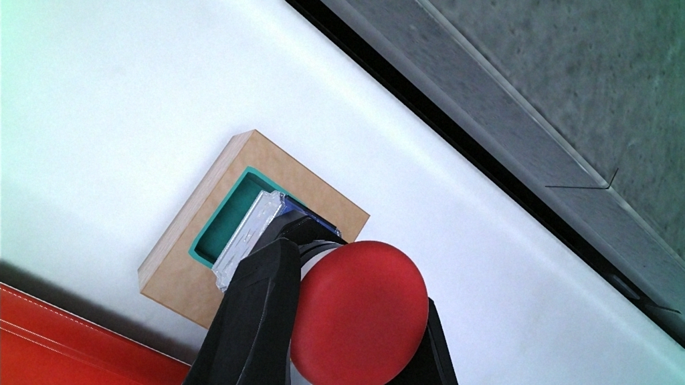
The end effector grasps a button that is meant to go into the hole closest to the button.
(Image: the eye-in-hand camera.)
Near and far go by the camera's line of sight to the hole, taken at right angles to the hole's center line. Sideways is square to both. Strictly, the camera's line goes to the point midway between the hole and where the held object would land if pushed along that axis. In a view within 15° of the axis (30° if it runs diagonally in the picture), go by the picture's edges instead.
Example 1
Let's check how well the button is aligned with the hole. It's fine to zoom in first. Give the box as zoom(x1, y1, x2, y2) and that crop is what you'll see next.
zoom(70, 55, 400, 385)
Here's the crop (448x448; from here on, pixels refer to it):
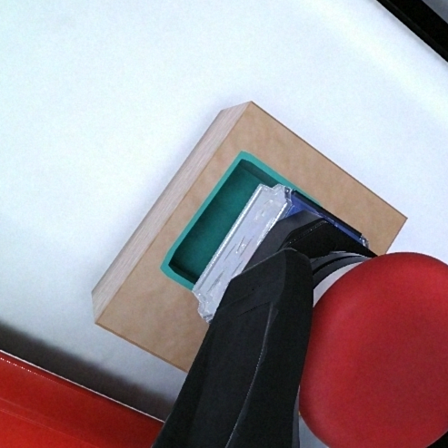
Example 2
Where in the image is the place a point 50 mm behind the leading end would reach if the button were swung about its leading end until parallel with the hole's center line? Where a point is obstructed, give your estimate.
(335, 297)
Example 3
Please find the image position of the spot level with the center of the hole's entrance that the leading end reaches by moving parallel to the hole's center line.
(239, 245)
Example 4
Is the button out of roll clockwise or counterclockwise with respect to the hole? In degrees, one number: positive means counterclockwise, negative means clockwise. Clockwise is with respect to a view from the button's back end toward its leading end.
3
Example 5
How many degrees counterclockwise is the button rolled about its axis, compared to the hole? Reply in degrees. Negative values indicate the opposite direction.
3
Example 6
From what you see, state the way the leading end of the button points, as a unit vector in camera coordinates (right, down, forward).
[-0.46, -0.15, 0.88]
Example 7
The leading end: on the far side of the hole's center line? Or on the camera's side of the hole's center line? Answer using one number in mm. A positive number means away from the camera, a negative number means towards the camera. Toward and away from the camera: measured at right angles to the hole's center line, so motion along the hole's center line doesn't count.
-0.4
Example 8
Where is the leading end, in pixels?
(268, 260)
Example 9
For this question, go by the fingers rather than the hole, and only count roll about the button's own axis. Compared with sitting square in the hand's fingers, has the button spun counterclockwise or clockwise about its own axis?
clockwise
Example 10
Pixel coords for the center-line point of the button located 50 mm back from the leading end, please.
(346, 321)
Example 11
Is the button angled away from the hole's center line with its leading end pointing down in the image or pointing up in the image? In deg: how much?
up, 4 deg
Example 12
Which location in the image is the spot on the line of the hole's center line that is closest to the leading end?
(275, 251)
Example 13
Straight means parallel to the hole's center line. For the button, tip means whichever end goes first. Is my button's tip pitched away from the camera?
No.
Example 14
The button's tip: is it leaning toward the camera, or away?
toward
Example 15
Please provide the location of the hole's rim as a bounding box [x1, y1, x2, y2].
[164, 155, 319, 317]
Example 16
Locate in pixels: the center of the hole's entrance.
(245, 237)
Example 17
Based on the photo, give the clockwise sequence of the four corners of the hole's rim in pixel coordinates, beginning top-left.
(241, 155), (319, 210), (249, 317), (164, 266)
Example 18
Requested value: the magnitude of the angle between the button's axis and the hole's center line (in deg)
7 deg
